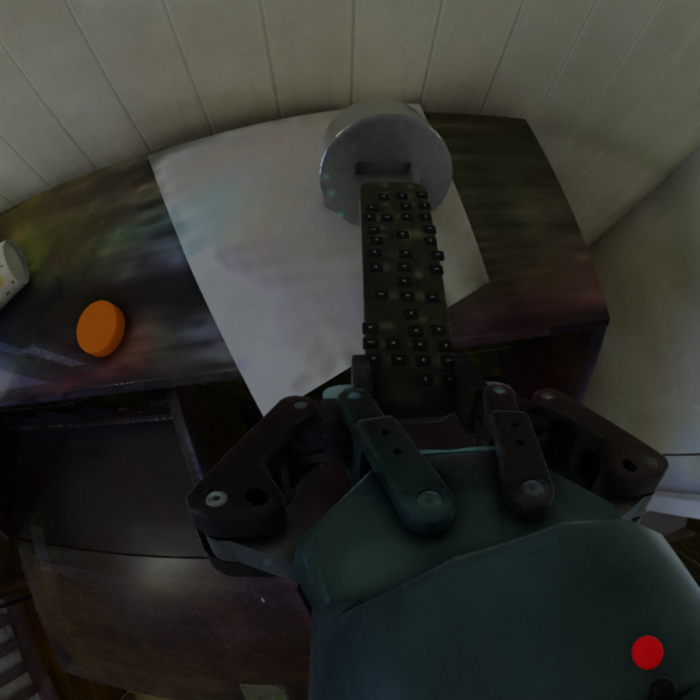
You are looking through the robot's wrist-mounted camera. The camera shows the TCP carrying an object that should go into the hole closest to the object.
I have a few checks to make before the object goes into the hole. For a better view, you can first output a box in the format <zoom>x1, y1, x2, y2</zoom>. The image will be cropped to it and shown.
<zoom>280, 150, 580, 450</zoom>
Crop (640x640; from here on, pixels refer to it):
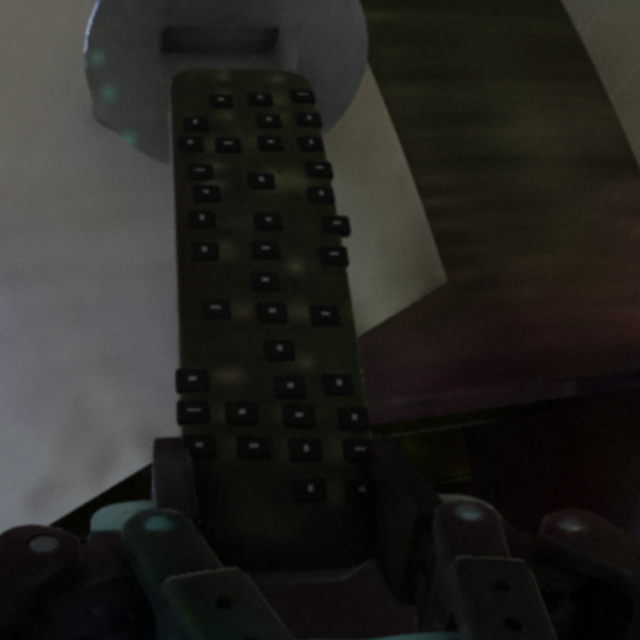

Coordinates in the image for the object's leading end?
[237, 88]

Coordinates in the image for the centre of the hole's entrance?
[229, 58]

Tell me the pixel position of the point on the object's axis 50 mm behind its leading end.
[252, 218]

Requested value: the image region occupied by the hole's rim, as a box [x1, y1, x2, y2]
[158, 24, 301, 90]

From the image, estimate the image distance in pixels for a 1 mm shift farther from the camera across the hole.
2.7

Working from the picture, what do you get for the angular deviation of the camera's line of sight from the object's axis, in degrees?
43°

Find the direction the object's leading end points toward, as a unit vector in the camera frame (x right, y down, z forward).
[-0.01, -0.92, 0.38]

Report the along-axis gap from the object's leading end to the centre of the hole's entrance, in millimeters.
21.6 mm

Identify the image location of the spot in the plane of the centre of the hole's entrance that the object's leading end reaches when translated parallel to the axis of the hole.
[227, 58]

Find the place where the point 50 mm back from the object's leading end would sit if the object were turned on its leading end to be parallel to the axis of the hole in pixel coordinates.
[267, 180]

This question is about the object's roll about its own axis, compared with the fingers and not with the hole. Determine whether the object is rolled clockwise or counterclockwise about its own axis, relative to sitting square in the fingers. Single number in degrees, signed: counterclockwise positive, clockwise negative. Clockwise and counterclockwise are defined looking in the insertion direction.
1

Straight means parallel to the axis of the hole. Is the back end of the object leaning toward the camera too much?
No

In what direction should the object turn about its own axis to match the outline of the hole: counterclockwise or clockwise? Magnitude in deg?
clockwise, 1°

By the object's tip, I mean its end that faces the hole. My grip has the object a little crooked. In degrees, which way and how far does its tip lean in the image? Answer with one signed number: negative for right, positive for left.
-8°

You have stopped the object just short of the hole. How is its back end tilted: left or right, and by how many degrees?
Left, 8°

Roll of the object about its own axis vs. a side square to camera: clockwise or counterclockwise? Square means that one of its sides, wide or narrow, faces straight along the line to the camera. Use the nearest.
clockwise
